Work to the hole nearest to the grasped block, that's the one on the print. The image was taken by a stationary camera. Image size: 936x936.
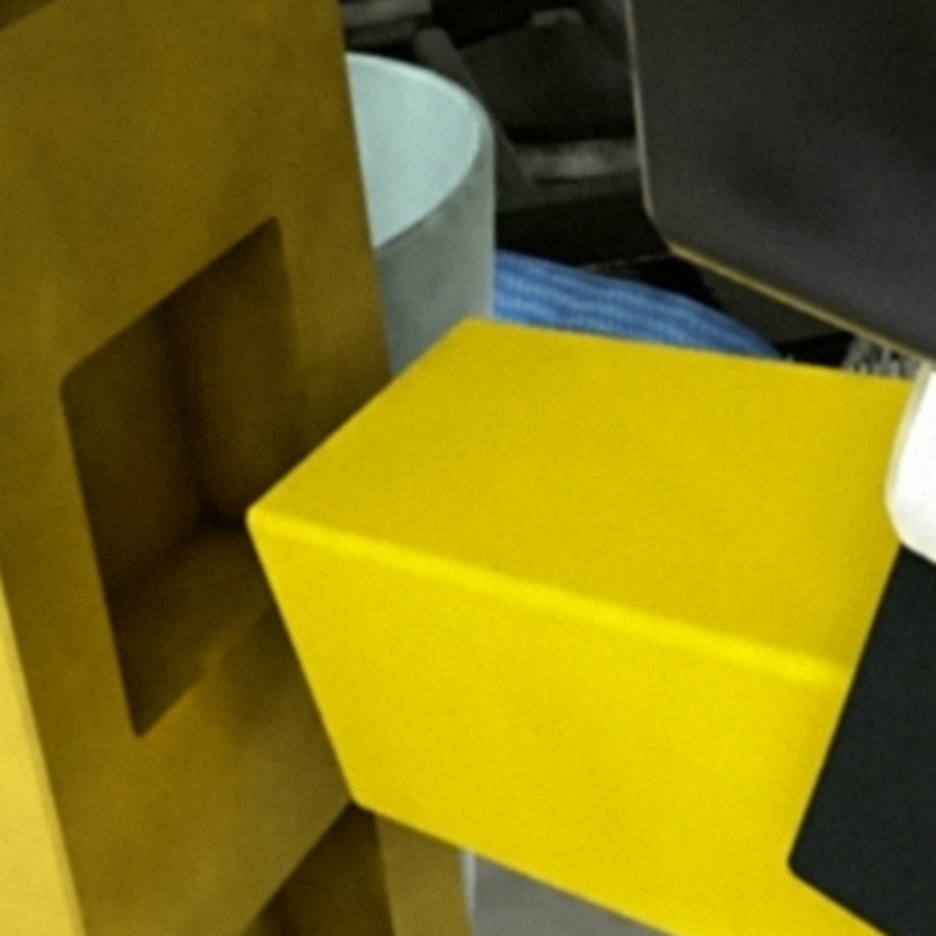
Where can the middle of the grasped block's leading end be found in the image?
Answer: [408, 558]
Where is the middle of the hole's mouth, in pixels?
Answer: [208, 470]
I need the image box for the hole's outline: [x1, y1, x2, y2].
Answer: [56, 210, 331, 744]
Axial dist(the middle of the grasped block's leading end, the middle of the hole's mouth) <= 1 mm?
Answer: No
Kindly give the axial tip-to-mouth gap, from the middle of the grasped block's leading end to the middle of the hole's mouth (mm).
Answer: 9.5 mm
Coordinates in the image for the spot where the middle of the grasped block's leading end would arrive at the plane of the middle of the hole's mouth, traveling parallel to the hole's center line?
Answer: [299, 536]
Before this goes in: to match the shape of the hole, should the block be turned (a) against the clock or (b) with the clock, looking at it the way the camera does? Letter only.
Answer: b
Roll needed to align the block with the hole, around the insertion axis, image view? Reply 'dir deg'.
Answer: cw 8
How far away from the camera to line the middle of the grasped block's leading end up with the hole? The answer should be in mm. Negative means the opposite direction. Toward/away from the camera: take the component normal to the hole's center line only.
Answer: -14.7
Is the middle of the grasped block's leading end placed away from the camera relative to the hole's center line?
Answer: Yes
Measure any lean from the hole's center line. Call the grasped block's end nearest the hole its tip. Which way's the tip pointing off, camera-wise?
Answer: Away from the camera.
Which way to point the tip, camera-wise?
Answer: Toward the camera.
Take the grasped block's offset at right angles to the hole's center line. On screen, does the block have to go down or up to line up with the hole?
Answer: Up
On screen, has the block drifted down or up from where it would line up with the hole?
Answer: Down
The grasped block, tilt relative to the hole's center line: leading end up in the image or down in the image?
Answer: Up
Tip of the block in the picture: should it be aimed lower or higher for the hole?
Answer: lower
